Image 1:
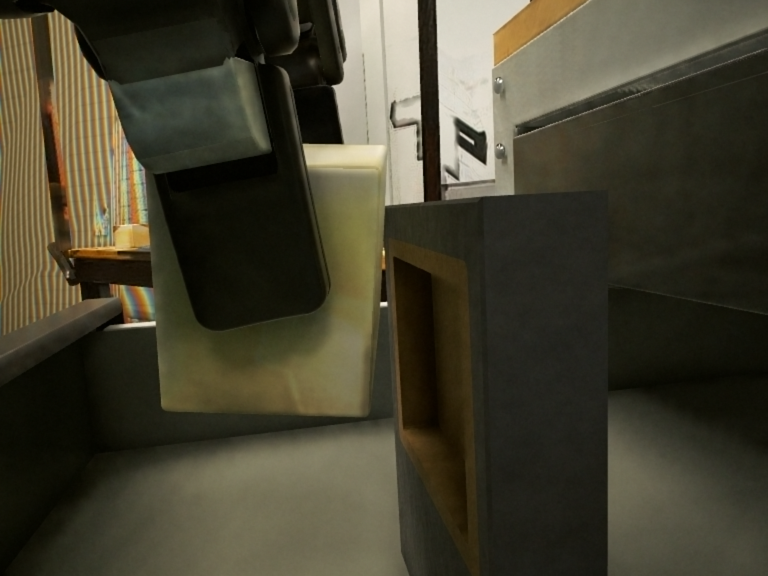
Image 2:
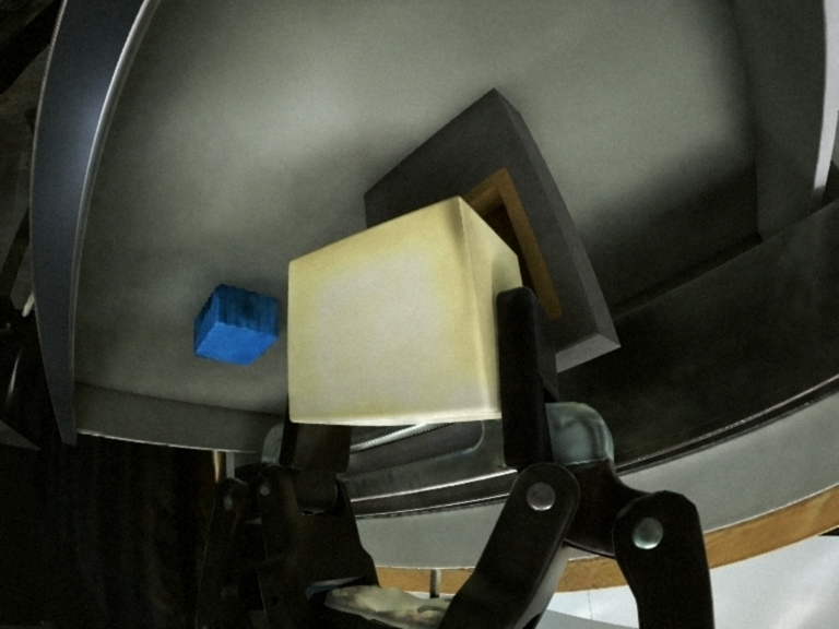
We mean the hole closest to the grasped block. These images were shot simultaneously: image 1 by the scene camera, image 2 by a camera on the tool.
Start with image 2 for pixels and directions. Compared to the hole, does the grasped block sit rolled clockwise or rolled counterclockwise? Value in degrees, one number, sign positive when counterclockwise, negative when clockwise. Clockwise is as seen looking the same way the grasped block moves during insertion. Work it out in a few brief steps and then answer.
Across its leading end, its midline runs from [439, 275] to [452, 423]
Matched to the hole, that would run from [428, 279] to [463, 421]
So it's rolled about 10° clockwise
Final answer: -10
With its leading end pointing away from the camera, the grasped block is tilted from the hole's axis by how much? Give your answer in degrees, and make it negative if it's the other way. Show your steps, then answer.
If it were straight, the grasped block would be seen about 42° from end-on
It's seen about 29° from end-on
Its rear end leans 42 - 29 = 13° towards the camera, so its leading end points away from the camera
Final answer: +13
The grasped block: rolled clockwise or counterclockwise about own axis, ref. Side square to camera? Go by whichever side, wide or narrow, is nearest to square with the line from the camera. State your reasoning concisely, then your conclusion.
Across its leading end, its midline runs from [439, 275] to [452, 423]
Square to the camera, that would run from [467, 274] to [423, 419]
So it's rolled about 24° counterclockwise
Final answer: counterclockwise
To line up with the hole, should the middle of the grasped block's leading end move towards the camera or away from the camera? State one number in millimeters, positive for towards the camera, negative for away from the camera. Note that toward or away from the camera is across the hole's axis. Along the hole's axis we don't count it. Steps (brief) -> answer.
Image 2: leading end at [445, 347], hole at [450, 279]
Image 1: leading end at [380, 260], hole at [423, 373]
Let g be the gap along the axis, d the offset away from image 2's camera, and s the offset downward in image 2
s ≈ 20.7 mm
In image 2 it looks -7.1 mm out along the axis: 0.7 g + 0.71 d - 0.08 s = -7.1
In image 1 it looks 6.4 mm out along the axis: 0.97 g - 0.12 d - 0.19 s = 6.4
Solving: g = 8.6 mm, d = -16.2 mm
Final answer: -16.2
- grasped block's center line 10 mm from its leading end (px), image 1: [334, 258]
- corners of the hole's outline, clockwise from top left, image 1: [393, 256], [458, 280], [468, 546], [402, 428]
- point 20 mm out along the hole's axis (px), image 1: [335, 382]
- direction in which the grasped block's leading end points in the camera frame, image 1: [1.00, 0.05, -0.01]
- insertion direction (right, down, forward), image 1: [0.98, -0.08, 0.17]
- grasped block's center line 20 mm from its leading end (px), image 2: [409, 336]
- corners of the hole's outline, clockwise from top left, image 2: [387, 260], [498, 182], [541, 308], [402, 374]
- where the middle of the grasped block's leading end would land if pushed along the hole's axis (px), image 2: [463, 351]
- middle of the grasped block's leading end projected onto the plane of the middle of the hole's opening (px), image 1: [418, 257]
